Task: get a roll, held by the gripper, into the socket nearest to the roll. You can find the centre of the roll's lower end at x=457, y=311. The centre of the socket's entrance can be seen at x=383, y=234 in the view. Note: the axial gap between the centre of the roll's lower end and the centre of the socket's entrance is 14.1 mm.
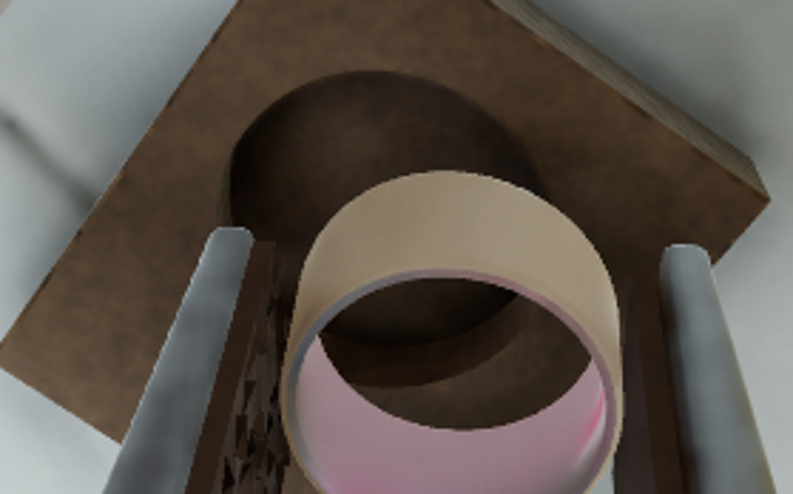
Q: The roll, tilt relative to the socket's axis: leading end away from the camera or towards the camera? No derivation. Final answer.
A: Towards

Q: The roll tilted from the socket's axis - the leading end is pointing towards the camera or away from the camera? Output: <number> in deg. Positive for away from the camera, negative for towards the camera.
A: -7

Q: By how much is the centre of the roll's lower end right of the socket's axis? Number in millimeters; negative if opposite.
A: 8.5

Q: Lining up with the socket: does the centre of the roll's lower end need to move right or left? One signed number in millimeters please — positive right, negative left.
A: -8.5

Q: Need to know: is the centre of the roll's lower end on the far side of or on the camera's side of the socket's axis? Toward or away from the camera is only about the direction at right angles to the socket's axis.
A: Far side

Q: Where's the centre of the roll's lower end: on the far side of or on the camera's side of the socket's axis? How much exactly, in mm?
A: 1.4 mm to the far side

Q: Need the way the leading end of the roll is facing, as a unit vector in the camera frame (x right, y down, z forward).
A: [0.09, -0.44, 0.89]

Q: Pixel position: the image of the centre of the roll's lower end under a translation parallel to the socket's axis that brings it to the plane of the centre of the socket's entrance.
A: x=460, y=254
